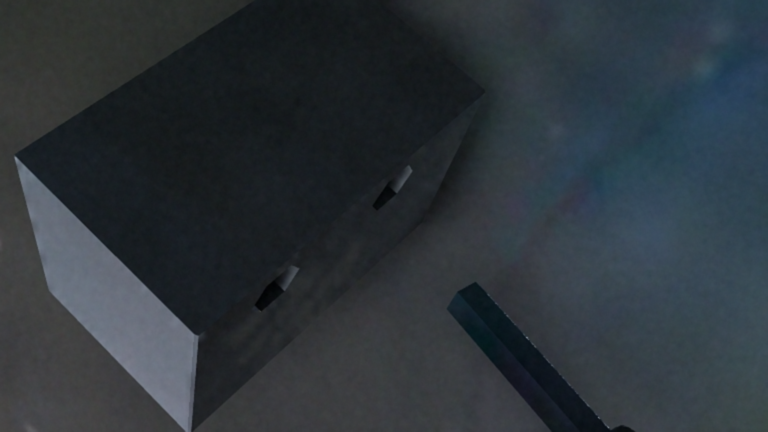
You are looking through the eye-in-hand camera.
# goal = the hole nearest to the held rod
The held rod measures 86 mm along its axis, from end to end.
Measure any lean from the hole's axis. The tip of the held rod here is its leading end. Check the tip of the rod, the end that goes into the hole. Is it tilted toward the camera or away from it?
Away from it

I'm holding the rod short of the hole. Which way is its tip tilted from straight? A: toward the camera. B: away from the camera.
B

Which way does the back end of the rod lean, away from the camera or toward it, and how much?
Toward the camera, 21 degrees.

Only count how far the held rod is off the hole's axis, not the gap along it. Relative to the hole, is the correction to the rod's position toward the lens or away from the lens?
Toward the lens

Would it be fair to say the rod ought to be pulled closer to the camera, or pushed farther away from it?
pulled

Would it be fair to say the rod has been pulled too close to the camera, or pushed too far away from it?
pushed

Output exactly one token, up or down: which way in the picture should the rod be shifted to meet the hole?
up

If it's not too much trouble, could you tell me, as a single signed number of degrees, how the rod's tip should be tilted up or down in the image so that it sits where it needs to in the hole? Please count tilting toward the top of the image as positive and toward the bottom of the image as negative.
-6°

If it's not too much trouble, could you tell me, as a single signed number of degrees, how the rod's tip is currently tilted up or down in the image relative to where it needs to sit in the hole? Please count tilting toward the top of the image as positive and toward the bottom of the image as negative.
+6°

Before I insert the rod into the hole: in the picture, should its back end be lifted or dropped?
Lifted
